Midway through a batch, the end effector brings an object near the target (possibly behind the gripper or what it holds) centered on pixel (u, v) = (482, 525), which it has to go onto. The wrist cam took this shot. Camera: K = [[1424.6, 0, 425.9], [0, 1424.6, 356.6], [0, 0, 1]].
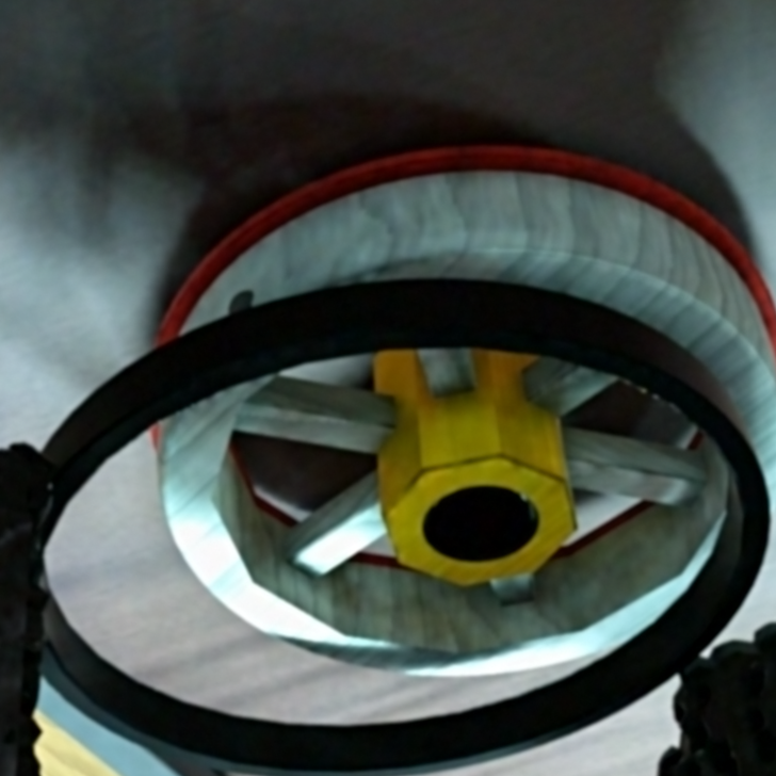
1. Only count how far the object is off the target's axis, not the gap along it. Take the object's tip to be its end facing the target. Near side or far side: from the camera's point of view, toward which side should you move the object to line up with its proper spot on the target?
Far side
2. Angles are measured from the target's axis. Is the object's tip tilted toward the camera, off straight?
Yes.
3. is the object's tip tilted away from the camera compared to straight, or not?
no
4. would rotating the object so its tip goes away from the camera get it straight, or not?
yes
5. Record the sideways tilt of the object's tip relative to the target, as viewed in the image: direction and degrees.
Left, 4°
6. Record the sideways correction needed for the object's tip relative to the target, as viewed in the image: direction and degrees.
Right, 4°
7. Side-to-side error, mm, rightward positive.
-9.0 mm
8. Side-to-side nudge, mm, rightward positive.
9.0 mm
